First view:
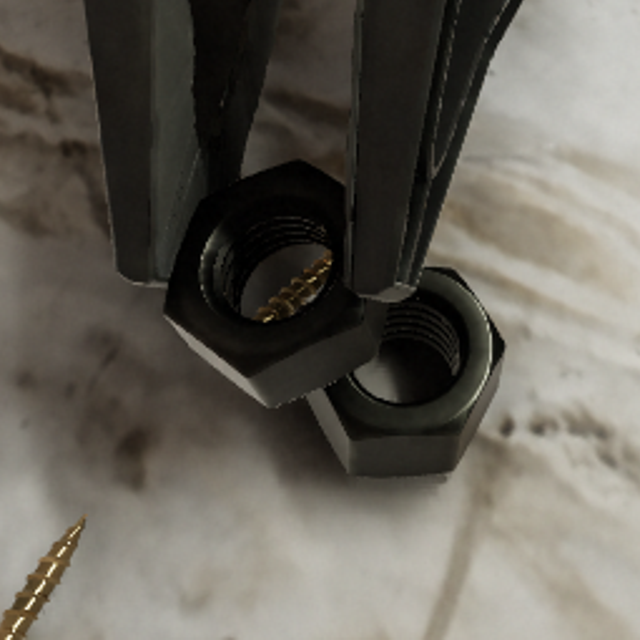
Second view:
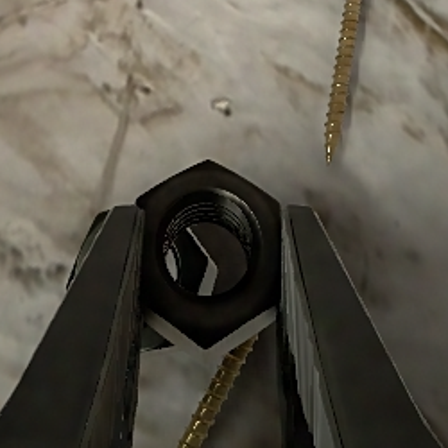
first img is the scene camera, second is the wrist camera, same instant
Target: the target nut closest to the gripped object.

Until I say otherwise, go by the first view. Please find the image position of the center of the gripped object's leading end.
(297, 300)

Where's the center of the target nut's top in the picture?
(406, 344)

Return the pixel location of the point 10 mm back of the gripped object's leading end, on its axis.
(276, 264)

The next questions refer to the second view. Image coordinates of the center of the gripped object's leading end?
(206, 269)

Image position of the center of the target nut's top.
(134, 274)

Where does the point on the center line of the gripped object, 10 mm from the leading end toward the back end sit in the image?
(207, 247)

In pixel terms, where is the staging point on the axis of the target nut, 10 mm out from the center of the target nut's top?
(118, 265)

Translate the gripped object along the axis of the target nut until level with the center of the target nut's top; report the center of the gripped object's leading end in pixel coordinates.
(213, 275)

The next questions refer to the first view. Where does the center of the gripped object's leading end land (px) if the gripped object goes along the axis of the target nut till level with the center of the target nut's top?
(298, 329)

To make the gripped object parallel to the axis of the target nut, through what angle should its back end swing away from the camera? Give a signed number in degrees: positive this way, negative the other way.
6

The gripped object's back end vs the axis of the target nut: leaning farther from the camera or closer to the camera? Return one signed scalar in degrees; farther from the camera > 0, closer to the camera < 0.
-6

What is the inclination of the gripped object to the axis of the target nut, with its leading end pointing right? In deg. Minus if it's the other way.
10

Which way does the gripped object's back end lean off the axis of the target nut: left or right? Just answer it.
Left

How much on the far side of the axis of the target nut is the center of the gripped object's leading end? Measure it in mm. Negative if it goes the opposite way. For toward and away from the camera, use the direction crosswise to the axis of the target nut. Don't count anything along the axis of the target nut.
2.5

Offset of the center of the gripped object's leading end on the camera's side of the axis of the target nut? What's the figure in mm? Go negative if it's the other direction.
-2.5

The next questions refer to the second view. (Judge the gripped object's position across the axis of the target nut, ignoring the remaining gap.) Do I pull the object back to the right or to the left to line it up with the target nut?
left

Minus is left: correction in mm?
-12.5 mm
